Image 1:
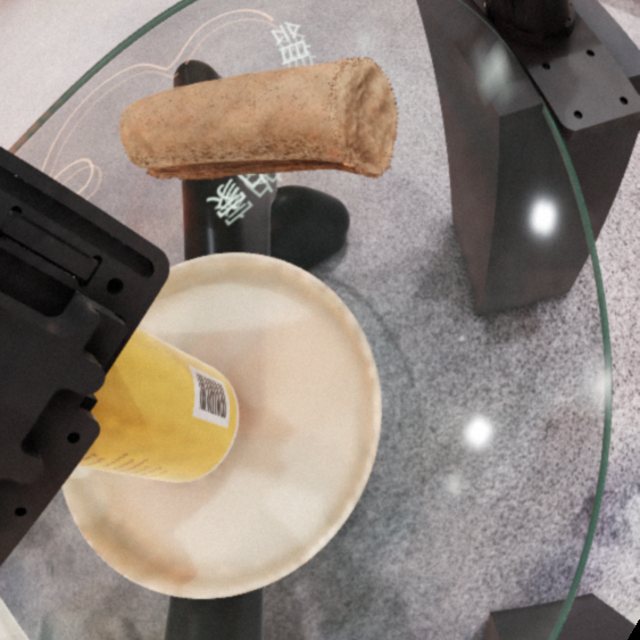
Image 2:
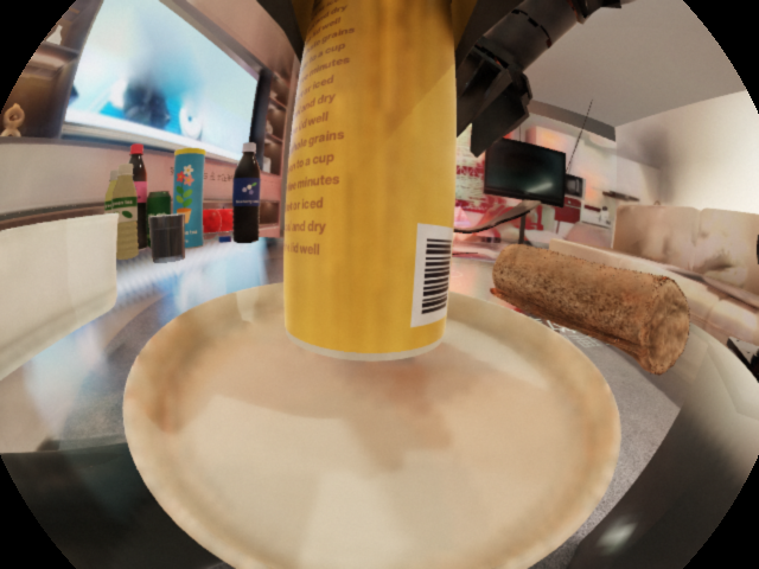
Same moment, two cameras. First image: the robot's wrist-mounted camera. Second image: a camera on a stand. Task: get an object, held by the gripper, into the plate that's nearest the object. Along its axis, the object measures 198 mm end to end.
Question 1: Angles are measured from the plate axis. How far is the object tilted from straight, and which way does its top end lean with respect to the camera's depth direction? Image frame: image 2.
5 degrees, top end away from the camera
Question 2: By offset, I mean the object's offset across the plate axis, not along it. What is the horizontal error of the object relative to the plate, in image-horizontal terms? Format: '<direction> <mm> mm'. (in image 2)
left 3 mm
